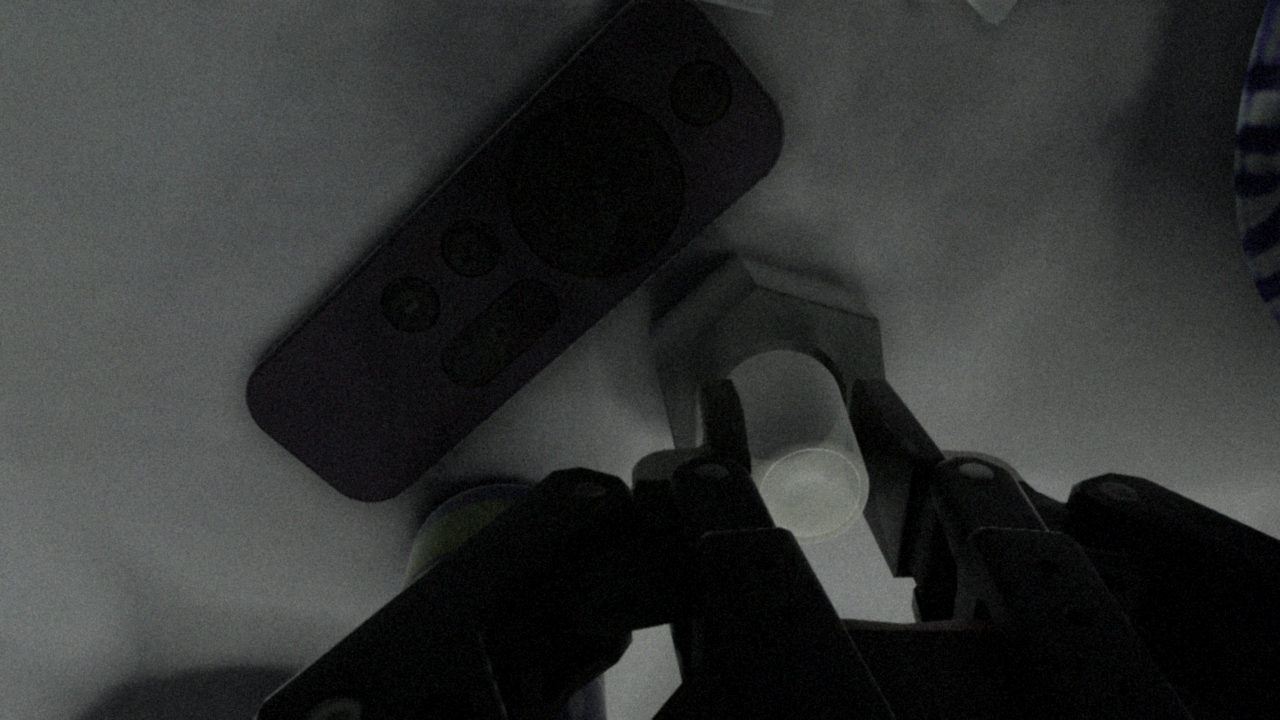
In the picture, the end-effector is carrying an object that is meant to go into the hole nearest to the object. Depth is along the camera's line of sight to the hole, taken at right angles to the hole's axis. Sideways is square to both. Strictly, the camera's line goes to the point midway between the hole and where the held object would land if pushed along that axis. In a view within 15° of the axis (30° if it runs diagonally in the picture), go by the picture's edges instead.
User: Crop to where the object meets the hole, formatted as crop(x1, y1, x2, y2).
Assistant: crop(640, 260, 890, 510)
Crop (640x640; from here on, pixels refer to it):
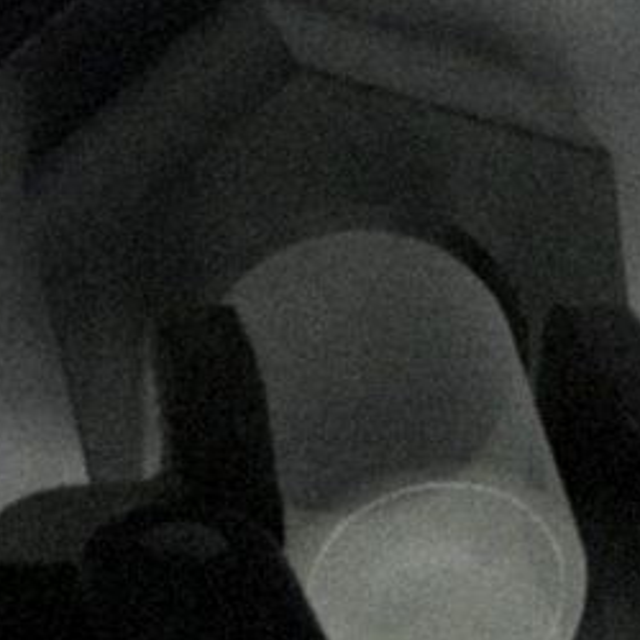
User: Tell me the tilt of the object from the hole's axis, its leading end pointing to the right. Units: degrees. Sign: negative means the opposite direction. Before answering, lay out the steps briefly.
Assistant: Leading end at (353, 375)
30 mm back along its center line: (417, 562)
If it were straight, that would be at (444, 559)
The difference has a component of 25.6 px to the left
At about 14.09 px/mm, that's 25.6 / 14.09 = 1.8 mm
Its back end leans asin(1.8 / 30) = 3° that way, so its leading end points to the right
Answer: 3
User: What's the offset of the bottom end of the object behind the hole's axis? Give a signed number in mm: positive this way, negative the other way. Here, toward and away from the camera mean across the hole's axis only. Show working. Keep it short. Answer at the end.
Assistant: Leading end at (353, 375), hole at (353, 369)
Gap along the axis ≈ 4.7 mm
Pushed straight in, it lands at (341, 352)
Its miss has a component of 21.3 px toward the viewer
Scale that way ≈ 10.21 px/mm
Offset = 21.3 / 10.21 = 2.1 mm
Answer: -2.1
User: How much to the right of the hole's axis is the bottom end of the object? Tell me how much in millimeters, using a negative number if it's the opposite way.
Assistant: -0.2
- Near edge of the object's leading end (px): (288, 245)
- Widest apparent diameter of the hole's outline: 357 px
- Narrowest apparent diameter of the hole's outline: 311 px
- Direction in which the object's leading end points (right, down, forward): [0.00, -0.39, 0.92]
